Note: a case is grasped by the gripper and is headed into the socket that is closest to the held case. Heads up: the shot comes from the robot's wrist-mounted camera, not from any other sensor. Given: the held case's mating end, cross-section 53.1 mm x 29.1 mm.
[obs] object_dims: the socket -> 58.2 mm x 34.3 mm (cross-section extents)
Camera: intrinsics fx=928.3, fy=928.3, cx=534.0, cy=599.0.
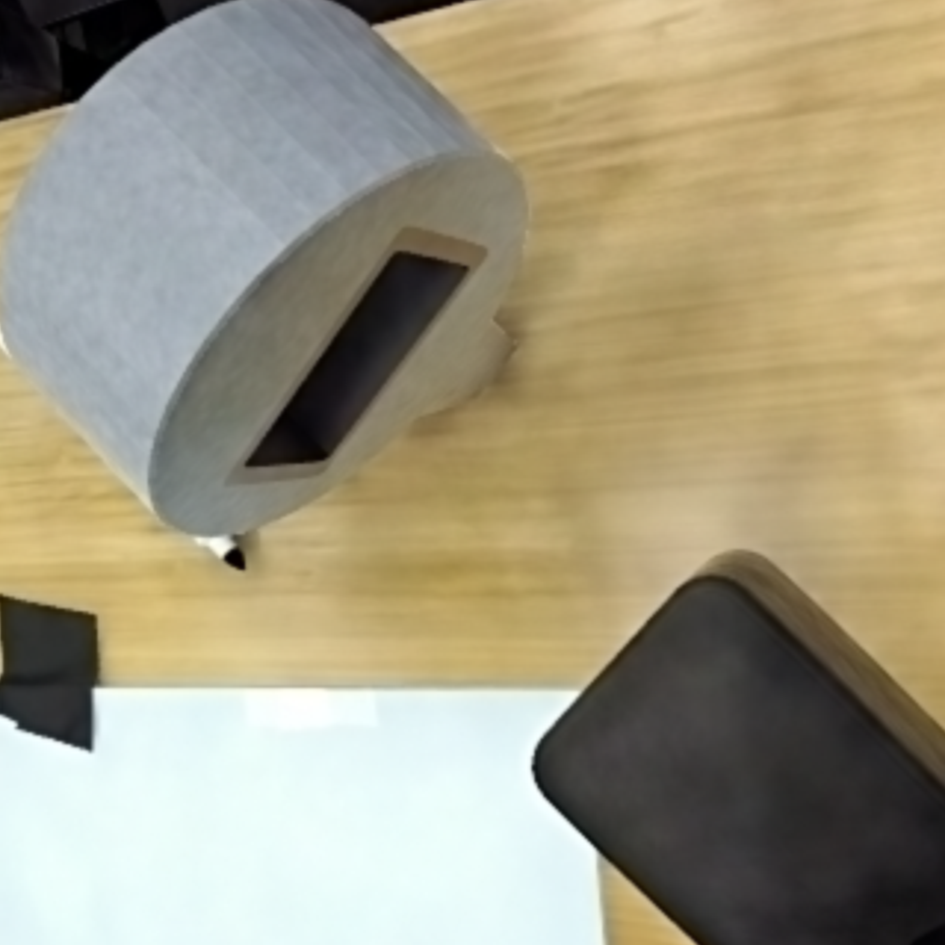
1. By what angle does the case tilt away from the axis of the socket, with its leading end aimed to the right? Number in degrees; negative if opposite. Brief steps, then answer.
Leading end at (624, 644)
50 mm back along its center line: (837, 849)
If it were straight, that would be at (828, 850)
The difference has a component of 7.4 px to the right
At about 5.84 px/mm, that's 7.4 / 5.84 = 1.3 mm
Its rear end leans asin(1.3 / 50) = 1° that way, so its leading end points to the left
Final answer: -1
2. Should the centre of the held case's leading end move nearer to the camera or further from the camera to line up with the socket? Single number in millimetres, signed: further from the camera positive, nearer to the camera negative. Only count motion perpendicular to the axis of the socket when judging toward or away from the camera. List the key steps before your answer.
Leading end at (624, 644), socket at (358, 367)
Gap along the axis ≈ 82.1 mm
Pushed straight in, it lands at (313, 330)
Its miss has a component of 57.9 px nearer to the camera
Scale that way ≈ 2.16 px/mm
Offset = 57.9 / 2.16 = 26.8 mm
Final answer: 26.8
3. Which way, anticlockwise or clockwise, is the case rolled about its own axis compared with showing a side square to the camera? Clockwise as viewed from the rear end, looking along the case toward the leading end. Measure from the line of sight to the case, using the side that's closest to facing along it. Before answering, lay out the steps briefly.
Across its leading end, its midline runs from (548, 725) to (708, 553)
Square to the camera, that would run from (537, 733) to (711, 553)
So it's rolled about 21° anticlockwise
Final answer: Anticlockwise
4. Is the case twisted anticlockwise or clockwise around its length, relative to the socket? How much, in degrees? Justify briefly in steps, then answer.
Across its leading end, its midline runs from (548, 725) to (708, 553)
Matched to the socket, that would run from (548, 726) to (708, 553)
So it's rolled about 0°
Final answer: 0 deg
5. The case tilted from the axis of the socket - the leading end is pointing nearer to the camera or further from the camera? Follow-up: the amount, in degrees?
Further, 4 deg
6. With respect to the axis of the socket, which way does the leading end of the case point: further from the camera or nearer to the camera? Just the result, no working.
Further
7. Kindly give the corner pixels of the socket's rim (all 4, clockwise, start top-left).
(398, 245), (471, 267), (327, 460), (239, 471)
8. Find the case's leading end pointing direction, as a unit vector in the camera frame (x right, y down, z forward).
[-0.71, -0.69, 0.16]
